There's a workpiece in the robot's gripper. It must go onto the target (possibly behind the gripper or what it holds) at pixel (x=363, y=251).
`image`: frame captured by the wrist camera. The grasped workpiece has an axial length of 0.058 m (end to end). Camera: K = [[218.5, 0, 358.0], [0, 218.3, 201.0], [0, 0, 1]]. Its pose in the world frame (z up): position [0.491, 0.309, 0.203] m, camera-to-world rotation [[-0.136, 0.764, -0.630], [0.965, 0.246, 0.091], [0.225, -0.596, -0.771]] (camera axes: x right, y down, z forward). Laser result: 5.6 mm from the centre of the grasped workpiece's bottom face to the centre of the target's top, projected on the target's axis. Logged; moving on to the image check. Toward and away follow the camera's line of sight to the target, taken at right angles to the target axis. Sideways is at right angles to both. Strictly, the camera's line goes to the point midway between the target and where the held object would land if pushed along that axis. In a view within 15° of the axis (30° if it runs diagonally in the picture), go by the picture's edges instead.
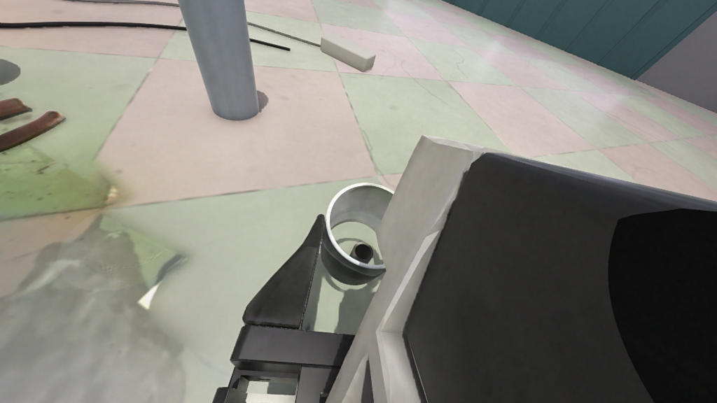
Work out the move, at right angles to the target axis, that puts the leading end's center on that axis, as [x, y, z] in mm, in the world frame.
[-3.6, 8.7, 0.0]
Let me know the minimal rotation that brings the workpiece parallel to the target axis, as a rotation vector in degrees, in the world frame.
[0, -8, 0]
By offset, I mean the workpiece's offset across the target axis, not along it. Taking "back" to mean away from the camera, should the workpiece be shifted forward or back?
back
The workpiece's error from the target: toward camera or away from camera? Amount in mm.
Toward camera, 6.1 mm.
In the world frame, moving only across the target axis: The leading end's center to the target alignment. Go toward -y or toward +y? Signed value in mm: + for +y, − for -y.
+8.7
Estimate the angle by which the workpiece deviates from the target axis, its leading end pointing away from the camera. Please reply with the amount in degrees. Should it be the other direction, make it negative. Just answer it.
+8
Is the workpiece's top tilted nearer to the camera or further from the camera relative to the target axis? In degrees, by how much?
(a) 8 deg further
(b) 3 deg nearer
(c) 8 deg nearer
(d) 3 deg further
c
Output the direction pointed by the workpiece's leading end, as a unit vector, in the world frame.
[-0.14, 0.00, -0.99]
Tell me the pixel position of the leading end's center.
[353, 250]
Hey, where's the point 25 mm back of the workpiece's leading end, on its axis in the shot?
[360, 240]
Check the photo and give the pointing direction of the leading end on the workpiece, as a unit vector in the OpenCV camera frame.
[-0.21, 0.48, 0.85]
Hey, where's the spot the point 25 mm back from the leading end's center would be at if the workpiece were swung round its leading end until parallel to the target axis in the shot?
[361, 235]
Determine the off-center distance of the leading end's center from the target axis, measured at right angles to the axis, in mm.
9.4
